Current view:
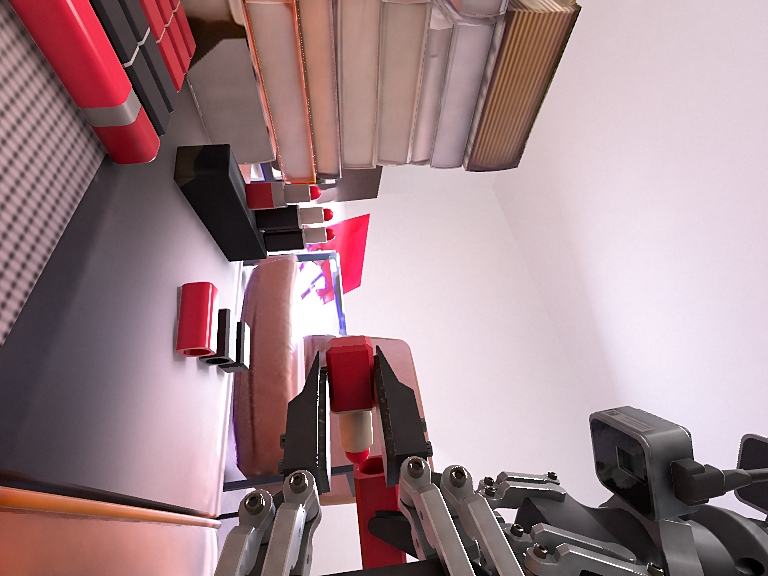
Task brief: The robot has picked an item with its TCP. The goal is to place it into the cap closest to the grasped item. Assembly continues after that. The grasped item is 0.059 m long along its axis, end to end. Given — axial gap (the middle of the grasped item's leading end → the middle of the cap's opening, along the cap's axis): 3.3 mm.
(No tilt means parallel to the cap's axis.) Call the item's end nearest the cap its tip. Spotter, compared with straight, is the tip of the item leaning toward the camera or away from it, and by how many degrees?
Away from the camera, 7°

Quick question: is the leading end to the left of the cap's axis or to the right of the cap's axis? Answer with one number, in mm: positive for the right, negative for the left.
-7.7

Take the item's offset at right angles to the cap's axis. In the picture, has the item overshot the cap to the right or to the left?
It has overshot to the left.

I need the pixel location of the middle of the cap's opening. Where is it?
[374, 465]

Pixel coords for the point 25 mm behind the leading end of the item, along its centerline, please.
[354, 411]

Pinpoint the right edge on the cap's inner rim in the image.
[392, 463]

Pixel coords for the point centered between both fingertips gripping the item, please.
[348, 350]

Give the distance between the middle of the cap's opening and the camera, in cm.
20.0 cm

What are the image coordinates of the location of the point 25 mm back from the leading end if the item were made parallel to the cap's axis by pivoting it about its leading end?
[353, 409]

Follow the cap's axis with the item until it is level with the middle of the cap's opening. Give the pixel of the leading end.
[358, 467]

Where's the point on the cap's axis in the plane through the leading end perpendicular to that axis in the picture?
[374, 458]

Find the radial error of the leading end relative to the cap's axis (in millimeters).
7.7
